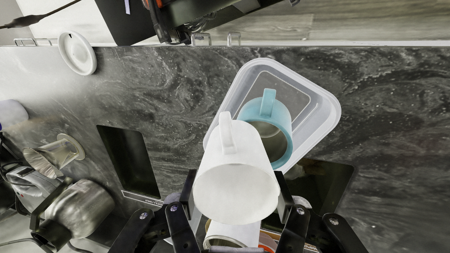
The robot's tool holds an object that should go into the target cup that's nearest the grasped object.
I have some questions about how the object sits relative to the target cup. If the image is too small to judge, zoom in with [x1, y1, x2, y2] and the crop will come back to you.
[170, 80, 320, 230]
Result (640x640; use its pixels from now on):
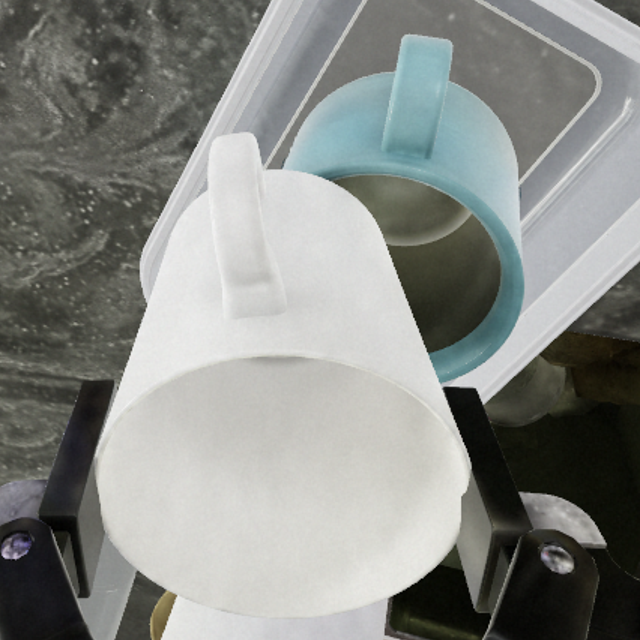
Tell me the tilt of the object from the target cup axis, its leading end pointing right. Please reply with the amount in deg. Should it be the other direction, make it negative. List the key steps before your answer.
Leading end at [275, 268]
50 mm back along its center line: [277, 384]
If it were straight, that would be at [226, 384]
The difference has a component of 49.3 px right
At about 4.29 px/mm, that's 49.3 / 4.29 = 11.5 mm
Its tail end leans asin(11.5 / 50) = 13° that way, so its leading end points left
So: -13
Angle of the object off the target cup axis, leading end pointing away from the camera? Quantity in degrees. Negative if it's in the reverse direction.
+5
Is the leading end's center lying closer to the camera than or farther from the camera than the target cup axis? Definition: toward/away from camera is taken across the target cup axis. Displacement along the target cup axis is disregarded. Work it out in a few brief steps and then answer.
Leading end at [275, 268], target cup at [377, 286]
Gap along the axis ≈ 8.7 mm
Pushed straight in, it lands at [282, 253]
Its miss has a component of 2.4 px closer to the camera
Scale that way ≈ 2.71 px/mm
Offset = 2.4 / 2.71 = 0.9 mm
So: closer
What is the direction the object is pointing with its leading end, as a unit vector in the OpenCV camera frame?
[0.04, -0.45, 0.89]
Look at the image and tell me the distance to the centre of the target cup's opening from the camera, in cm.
21.7 cm
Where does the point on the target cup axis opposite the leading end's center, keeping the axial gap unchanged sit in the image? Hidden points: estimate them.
[374, 303]
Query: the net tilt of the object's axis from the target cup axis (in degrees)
14 degrees
